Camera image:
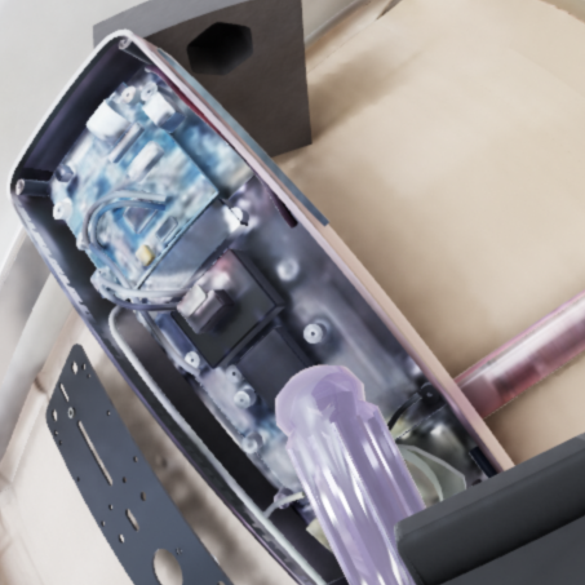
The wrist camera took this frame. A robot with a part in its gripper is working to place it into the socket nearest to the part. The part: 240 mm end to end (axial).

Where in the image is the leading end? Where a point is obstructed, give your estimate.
(307, 376)
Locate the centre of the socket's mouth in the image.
(220, 49)
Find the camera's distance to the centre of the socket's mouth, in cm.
22.7 cm
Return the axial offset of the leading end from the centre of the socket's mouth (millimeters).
162 mm
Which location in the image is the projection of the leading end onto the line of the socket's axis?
(372, 358)
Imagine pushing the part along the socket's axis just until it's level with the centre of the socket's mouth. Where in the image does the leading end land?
(176, 51)
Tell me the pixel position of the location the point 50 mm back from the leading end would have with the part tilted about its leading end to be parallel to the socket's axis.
(395, 569)
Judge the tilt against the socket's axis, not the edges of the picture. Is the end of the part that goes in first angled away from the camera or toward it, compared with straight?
away
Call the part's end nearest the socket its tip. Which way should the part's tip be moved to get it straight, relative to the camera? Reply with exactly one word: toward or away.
toward
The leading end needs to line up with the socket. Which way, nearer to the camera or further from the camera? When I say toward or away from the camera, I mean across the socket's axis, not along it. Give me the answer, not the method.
Further
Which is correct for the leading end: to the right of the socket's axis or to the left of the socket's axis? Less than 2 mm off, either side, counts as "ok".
Left
